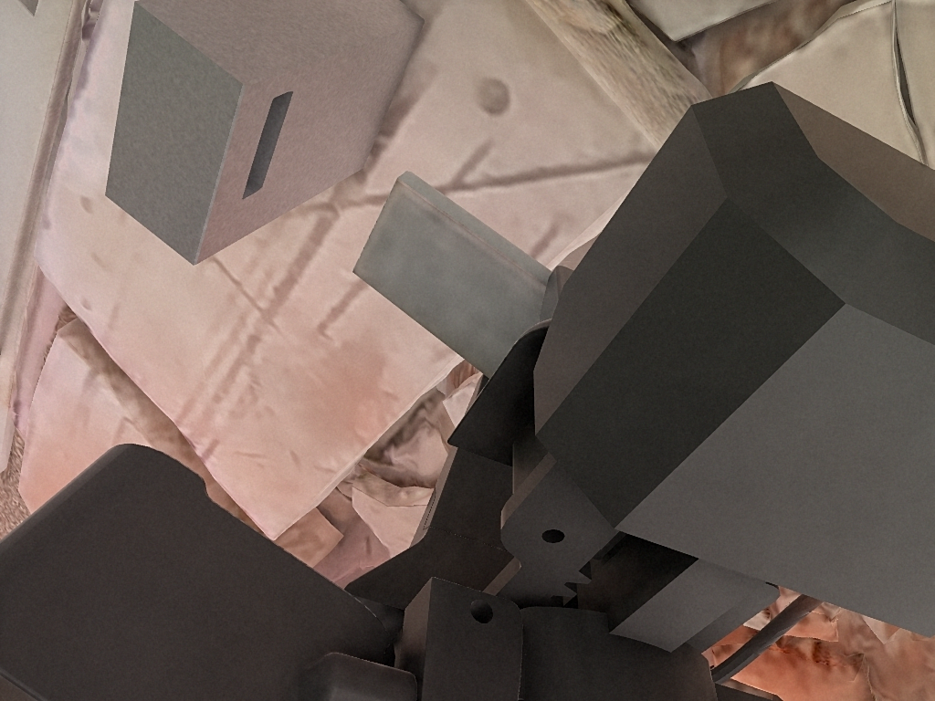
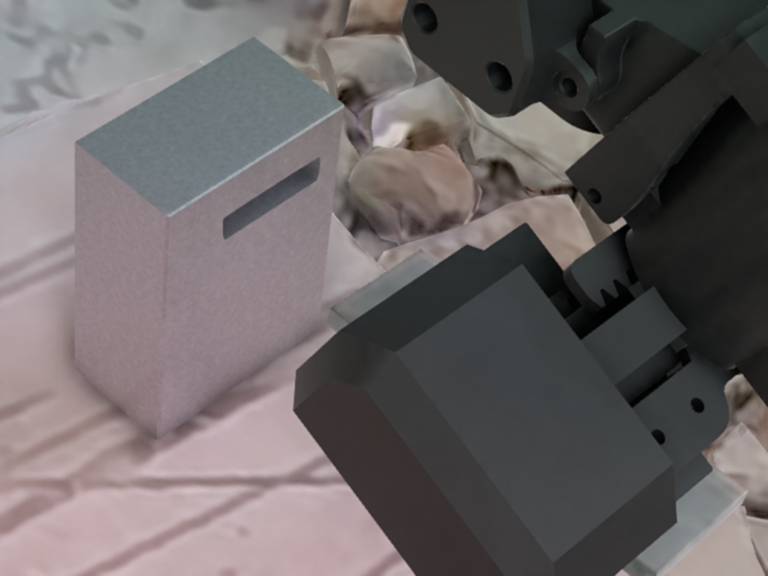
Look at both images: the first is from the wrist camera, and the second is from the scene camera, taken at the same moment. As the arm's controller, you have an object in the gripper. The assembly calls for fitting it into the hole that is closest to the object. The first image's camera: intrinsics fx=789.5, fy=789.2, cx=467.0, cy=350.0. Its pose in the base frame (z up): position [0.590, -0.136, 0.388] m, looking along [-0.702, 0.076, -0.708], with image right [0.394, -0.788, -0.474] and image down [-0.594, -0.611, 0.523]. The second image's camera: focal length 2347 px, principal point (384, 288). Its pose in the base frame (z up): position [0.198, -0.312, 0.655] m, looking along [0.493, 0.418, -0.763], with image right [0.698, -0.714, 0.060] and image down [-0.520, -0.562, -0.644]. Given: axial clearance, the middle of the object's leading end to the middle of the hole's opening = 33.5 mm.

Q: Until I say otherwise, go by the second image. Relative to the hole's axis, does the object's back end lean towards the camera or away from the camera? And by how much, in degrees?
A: away, 1 deg
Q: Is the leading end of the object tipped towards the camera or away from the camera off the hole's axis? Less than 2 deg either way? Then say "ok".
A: ok
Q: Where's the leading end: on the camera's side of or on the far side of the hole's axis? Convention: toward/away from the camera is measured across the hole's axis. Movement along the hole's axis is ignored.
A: far side
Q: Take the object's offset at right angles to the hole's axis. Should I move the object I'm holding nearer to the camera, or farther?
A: I should move it nearer.
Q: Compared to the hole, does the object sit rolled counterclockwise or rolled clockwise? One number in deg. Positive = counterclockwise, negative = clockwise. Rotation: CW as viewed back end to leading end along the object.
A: -3
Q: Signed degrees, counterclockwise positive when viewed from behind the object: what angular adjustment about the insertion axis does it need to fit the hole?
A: +3
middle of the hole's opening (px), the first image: (266, 147)
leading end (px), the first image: (378, 221)
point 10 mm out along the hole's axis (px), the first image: (297, 170)
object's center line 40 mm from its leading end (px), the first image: (508, 316)
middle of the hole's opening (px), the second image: (271, 198)
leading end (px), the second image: (373, 286)
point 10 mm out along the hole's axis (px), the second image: (301, 221)
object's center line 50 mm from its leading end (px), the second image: (535, 413)
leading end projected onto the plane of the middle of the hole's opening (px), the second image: (272, 207)
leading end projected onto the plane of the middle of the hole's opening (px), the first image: (275, 142)
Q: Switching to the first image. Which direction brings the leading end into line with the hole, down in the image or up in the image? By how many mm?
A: down, 2.3 mm
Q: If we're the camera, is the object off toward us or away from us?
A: away from us
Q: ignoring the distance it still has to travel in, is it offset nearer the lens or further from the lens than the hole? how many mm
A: further from the lens, 2.3 mm
